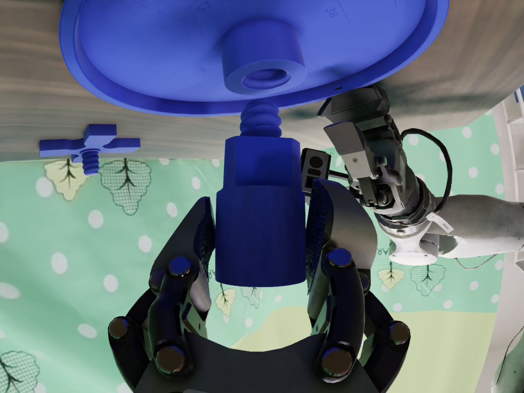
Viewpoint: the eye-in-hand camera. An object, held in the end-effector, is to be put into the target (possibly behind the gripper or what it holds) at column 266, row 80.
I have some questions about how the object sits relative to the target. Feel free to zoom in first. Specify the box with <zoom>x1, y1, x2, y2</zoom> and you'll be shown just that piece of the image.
<zoom>100, 0, 360, 260</zoom>
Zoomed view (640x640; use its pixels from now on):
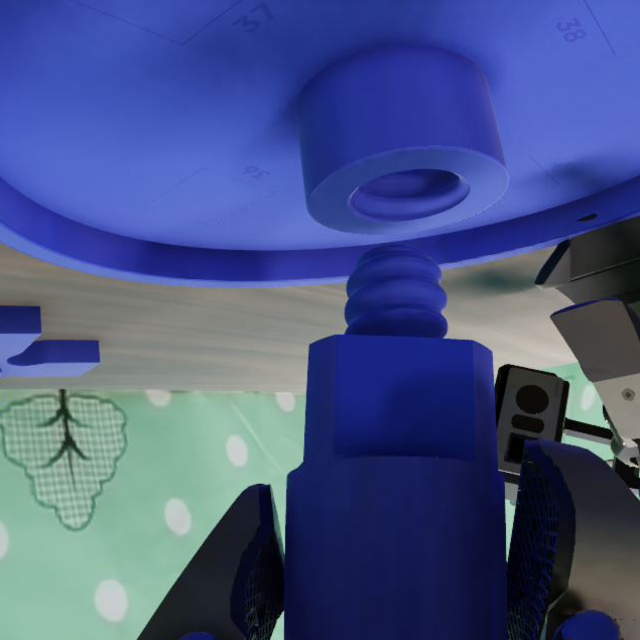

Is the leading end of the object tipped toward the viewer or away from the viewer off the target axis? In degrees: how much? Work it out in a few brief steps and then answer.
If it were straight, the object would be seen about 71° from end-on
It's seen about 59° from end-on
Its back end leans 71 - 59 = 12° toward the viewer, so its leading end points away from the viewer
Final answer: Away, 12°

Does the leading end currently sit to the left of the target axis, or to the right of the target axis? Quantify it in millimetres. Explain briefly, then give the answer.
Leading end at (395, 262), target at (409, 197)
Gap along the axis ≈ 11.4 mm
Pushed straight in, it lands at (388, 216)
Its miss has a component of 24.0 px to the left
Scale that way ≈ 4.55 px/mm
Offset = 24.0 / 4.55 = 5.3 mm
Final answer: Left, 5.3 mm

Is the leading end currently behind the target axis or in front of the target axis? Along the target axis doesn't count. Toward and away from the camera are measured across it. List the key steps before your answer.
Leading end at (395, 262), target at (409, 197)
Gap along the axis ≈ 11.4 mm
Pushed straight in, it lands at (388, 216)
Its miss has a component of 15.5 px away from the viewer
Scale that way ≈ 1.76 px/mm
Offset = 15.5 / 1.76 = 8.8 mm
Final answer: Behind

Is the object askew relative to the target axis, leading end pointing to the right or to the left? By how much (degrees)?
Right, 7°

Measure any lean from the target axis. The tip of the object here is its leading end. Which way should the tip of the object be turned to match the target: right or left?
Left
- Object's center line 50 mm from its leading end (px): (395, 483)
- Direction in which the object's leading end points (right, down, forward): [0.00, -0.98, 0.18]
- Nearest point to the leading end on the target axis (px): (417, 245)
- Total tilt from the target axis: 14°
